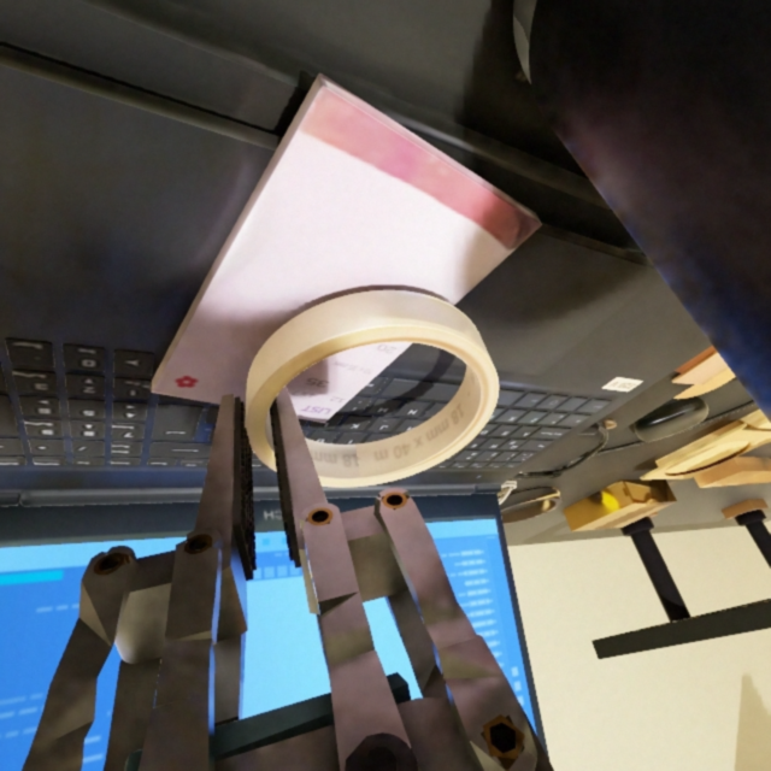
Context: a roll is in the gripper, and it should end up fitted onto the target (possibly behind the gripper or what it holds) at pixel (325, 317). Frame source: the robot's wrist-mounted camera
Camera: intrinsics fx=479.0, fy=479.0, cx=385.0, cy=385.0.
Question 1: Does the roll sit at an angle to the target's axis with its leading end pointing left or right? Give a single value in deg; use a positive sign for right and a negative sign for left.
1
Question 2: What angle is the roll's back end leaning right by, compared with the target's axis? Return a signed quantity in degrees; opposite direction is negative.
-1
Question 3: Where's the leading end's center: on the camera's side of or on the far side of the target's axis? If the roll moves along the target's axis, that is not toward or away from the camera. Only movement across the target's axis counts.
far side
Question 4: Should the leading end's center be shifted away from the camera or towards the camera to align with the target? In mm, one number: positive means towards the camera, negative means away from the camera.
31
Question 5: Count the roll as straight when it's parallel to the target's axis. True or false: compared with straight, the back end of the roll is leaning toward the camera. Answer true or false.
true
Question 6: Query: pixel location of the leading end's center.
[368, 384]
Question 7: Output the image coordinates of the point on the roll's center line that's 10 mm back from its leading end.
[371, 403]
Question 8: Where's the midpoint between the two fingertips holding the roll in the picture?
[259, 418]
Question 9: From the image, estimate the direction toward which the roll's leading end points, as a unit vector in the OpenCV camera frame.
[-0.16, -0.72, 0.67]
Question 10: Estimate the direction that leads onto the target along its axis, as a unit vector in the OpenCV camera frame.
[-0.19, -0.83, 0.52]
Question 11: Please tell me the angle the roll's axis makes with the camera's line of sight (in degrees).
47
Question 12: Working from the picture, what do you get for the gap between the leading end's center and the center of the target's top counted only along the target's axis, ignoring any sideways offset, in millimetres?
13
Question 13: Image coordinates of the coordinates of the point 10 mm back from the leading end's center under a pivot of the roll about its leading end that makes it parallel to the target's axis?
[372, 405]
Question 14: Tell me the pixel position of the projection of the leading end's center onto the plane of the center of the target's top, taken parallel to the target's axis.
[362, 359]
